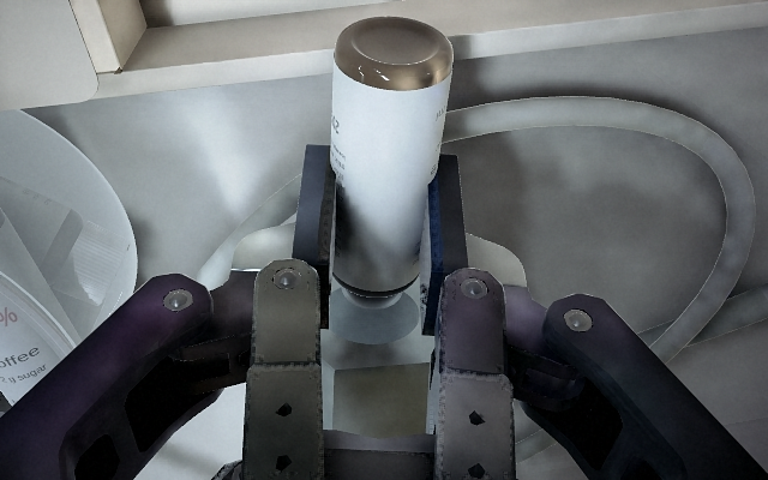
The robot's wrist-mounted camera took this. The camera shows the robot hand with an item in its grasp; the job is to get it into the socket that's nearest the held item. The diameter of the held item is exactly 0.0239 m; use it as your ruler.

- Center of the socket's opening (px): [370, 311]
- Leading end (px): [372, 286]
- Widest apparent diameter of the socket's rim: 99 px
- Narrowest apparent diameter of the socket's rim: 61 px
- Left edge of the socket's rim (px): [321, 308]
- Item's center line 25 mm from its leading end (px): [378, 213]
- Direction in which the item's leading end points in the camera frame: [-0.07, 0.73, 0.68]
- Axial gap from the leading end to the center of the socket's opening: 7.1 mm
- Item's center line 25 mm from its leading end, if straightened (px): [377, 202]
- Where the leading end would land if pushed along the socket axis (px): [370, 308]
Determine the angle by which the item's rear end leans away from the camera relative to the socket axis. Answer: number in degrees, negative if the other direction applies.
-10
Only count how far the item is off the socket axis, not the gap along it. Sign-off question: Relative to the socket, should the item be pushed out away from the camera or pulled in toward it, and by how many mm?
In toward the camera, 1.5 mm
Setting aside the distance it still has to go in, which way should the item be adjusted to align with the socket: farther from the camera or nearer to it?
Nearer
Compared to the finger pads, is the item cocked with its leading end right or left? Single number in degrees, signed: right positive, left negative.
0
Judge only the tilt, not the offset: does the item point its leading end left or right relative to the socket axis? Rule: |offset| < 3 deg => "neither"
neither
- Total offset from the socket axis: 1.5 mm
